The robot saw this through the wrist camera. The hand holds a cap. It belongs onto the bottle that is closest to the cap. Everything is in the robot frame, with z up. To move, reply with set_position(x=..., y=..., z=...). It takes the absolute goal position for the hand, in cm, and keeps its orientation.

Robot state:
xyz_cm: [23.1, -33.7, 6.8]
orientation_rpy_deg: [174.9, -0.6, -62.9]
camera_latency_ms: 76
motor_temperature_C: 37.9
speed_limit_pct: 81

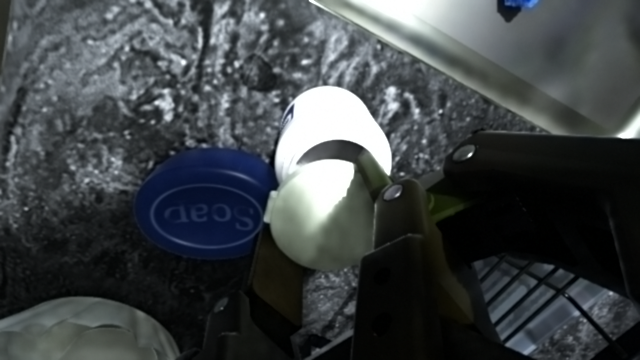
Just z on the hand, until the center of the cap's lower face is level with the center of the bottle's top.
set_position(x=23.1, y=-33.7, z=6.4)
